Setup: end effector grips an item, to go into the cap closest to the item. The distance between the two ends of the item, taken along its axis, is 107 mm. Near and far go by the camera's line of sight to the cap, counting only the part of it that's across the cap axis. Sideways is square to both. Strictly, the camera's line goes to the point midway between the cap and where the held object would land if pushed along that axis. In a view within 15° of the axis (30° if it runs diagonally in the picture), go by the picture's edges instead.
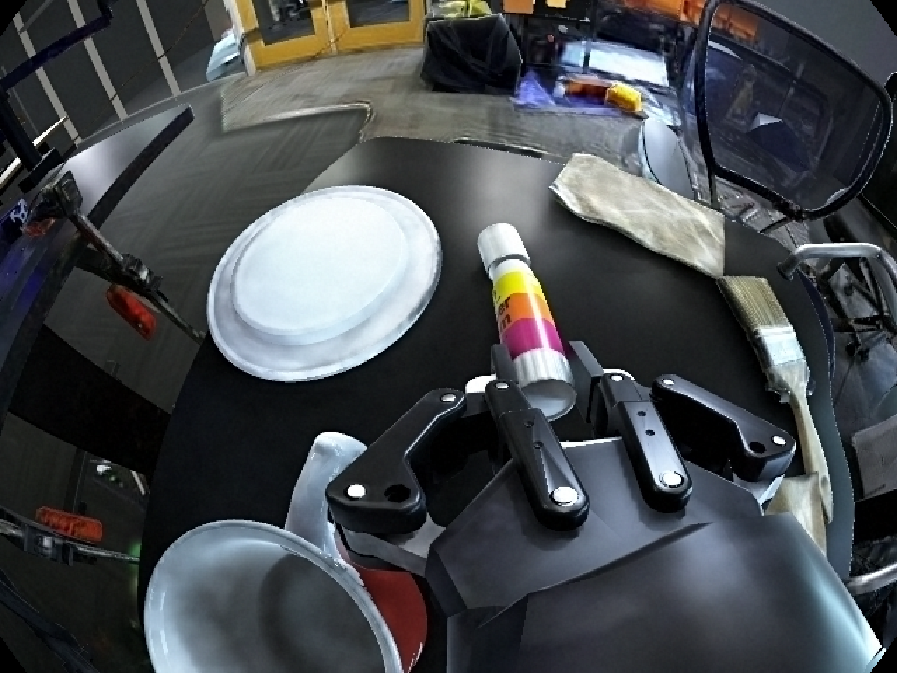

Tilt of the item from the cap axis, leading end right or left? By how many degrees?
right, 2°

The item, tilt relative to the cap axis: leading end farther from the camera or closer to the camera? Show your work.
If it were straight, the item would be seen about 53° from end-on
It's seen about 31° from end-on
Its rear end leans 53 - 31 = 22° closer to the camera, so its leading end points farther from the camera
Answer: farther

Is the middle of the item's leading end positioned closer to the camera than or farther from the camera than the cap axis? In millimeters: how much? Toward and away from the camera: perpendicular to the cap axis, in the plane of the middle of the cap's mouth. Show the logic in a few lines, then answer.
Leading end at [511, 275], cap at [509, 268]
Gap along the axis ≈ 8.2 mm
Pushed straight in, it lands at [508, 265]
Its miss has a component of 2.8 px closer to the camera
Scale that way ≈ 0.93 px/mm
Offset = 2.8 / 0.93 = 3.0 mm
Answer: closer, 3.0 mm

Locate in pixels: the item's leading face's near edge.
[506, 259]

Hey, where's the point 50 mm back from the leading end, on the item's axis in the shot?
[524, 321]

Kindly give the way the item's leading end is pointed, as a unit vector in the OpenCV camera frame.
[0.00, -0.63, 0.77]

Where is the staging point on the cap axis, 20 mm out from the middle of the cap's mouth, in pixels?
[517, 291]

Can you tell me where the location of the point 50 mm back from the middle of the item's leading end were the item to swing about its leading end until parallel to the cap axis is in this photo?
[535, 340]
